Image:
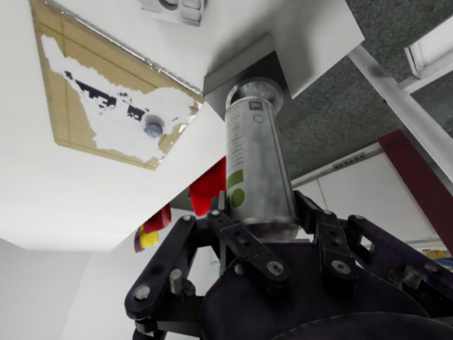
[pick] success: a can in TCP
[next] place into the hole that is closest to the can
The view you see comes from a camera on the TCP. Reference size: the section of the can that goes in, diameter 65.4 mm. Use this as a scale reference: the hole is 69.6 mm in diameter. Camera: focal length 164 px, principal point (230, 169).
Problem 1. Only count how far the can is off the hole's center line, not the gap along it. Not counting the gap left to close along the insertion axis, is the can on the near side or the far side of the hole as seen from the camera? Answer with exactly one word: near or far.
near
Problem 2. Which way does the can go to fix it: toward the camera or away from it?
Away from the camera, 4 mm.
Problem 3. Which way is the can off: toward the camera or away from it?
Toward the camera, 4 mm.
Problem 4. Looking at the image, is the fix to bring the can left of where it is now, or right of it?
The fix is to bring it right.
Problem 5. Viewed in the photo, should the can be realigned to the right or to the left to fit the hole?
Right
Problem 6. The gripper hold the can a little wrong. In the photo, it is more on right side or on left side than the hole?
Left side
